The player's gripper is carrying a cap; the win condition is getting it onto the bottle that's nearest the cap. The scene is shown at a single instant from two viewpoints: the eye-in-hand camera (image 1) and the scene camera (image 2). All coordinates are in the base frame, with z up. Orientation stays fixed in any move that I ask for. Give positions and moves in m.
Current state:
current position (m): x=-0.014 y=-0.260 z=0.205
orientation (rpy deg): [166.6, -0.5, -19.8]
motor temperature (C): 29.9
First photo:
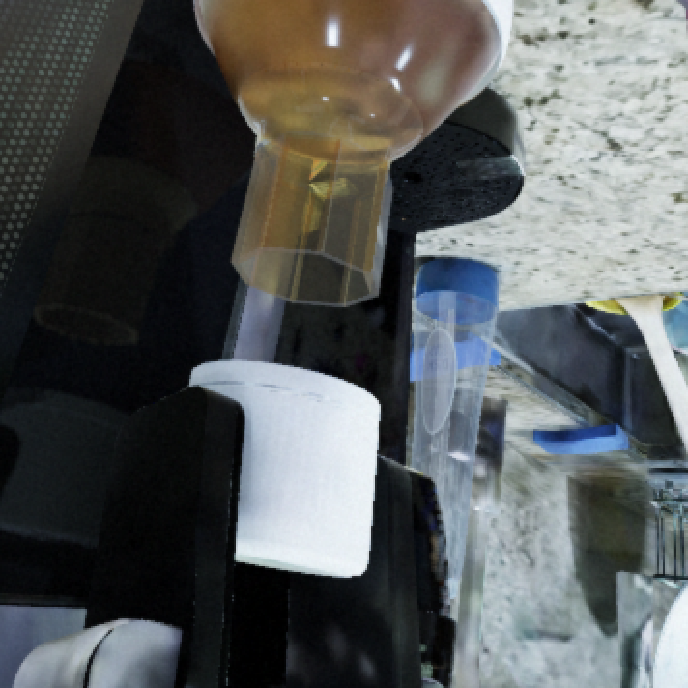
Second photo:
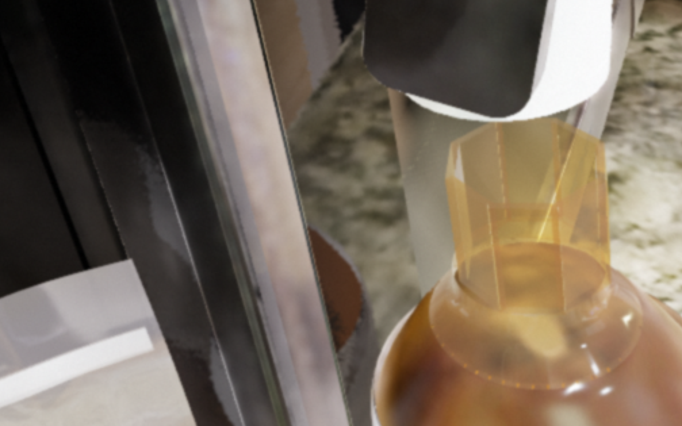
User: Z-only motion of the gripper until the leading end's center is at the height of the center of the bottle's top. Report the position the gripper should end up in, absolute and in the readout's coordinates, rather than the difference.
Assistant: x=-0.014 y=-0.260 z=0.186
